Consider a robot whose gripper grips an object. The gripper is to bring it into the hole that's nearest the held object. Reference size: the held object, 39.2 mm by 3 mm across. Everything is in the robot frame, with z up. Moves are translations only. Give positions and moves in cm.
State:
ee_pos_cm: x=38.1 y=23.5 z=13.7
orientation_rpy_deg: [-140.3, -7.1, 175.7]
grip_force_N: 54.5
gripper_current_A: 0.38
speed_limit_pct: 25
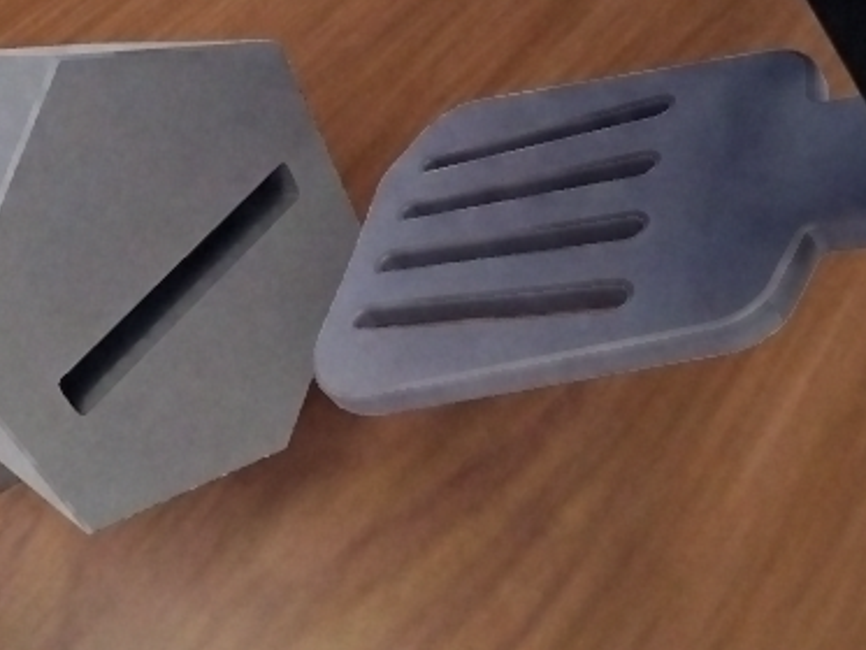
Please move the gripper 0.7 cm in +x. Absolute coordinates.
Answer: x=38.8 y=23.5 z=13.7
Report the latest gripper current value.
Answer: 0.38 A
